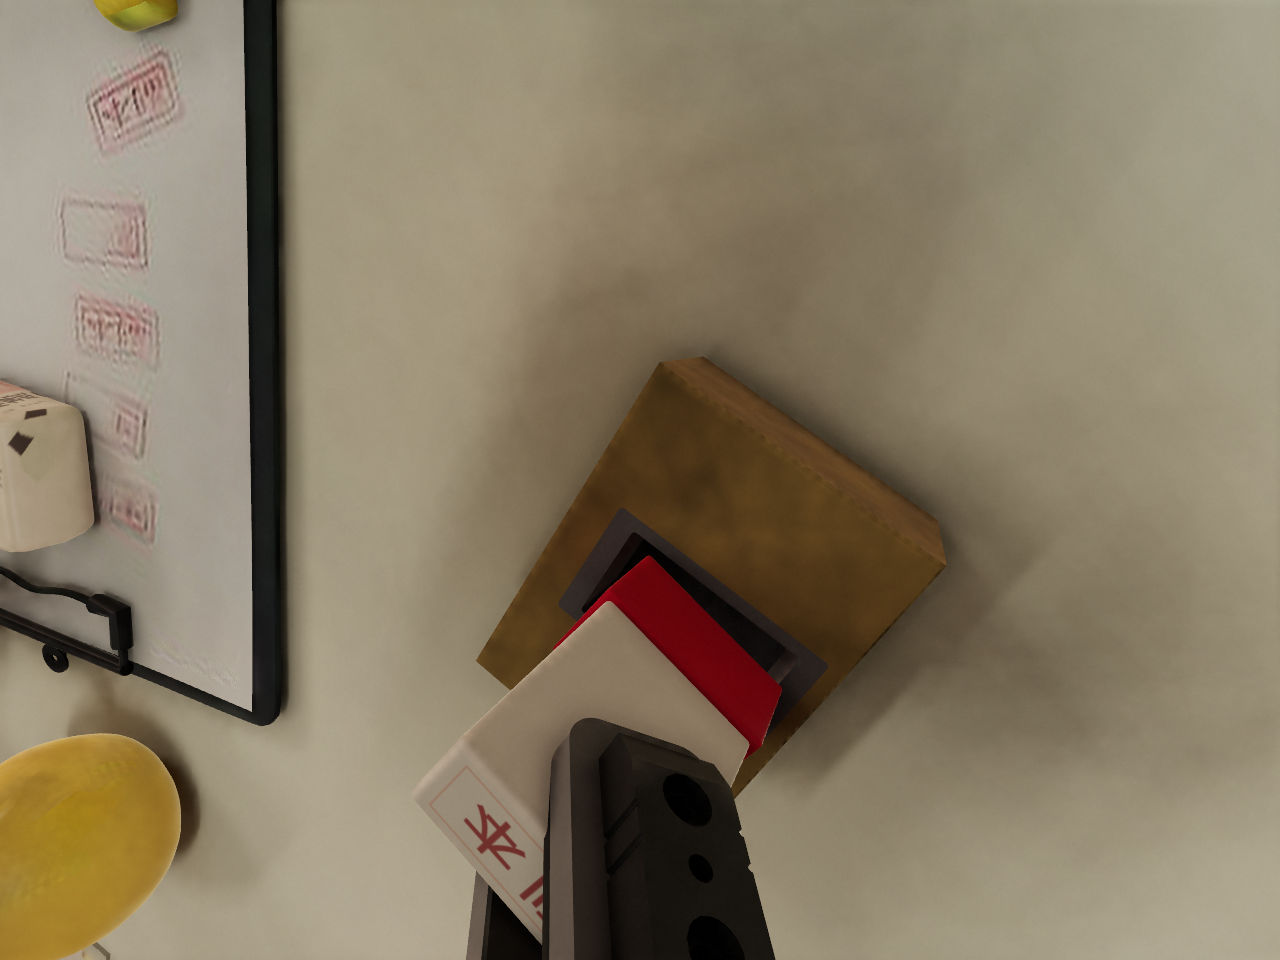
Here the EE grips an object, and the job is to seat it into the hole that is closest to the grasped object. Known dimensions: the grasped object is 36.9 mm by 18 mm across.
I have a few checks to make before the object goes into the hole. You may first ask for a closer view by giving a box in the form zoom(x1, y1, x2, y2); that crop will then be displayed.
zoom(250, 340, 870, 960)
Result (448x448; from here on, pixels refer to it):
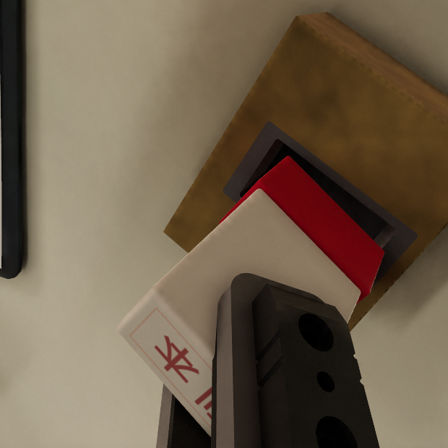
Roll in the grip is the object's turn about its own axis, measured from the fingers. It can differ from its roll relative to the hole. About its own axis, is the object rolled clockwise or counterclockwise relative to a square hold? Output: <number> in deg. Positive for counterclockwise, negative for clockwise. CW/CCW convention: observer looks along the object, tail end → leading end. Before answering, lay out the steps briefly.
Across its leading end, its midline runs from x=269, y=174 to x=363, y=270
Square in the fingers, that would run from x=264, y=180 to x=368, y=265
So it's rolled about 7° clockwise
So: -7
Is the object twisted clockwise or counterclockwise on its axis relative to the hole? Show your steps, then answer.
Across its leading end, its midline runs from x=269, y=174 to x=363, y=270
Matched to the hole, that would run from x=264, y=180 to x=369, y=264
So it's rolled about 8° clockwise
So: Clockwise
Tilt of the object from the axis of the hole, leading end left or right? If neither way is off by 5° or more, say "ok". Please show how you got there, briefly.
Leading end at x=315, y=221
50 mm back along its center line: x=236, y=332
If it were straight, that would be at x=239, y=333
The difference has a component of 4.1 px left
At about 4.97 px/mm, that's 4.1 / 4.97 = 0.8 mm
Its tail end leans asin(0.8 / 50) = 1° that way, so its leading end points right
So: ok
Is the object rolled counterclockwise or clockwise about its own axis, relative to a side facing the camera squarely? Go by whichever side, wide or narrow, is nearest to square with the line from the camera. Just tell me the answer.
Clockwise
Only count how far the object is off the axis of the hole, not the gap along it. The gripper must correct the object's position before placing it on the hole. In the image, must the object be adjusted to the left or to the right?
To the left
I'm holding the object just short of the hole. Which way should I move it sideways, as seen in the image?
Left.
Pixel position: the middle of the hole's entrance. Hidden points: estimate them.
x=313, y=211
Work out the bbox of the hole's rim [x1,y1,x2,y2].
[238, 137, 397, 285]
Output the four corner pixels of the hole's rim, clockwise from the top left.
x=277, y=137, x=397, y=230, x=350, y=285, x=238, y=195
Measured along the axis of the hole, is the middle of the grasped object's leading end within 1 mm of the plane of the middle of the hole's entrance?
No
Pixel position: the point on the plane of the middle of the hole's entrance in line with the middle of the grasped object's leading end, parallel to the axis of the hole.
x=320, y=214
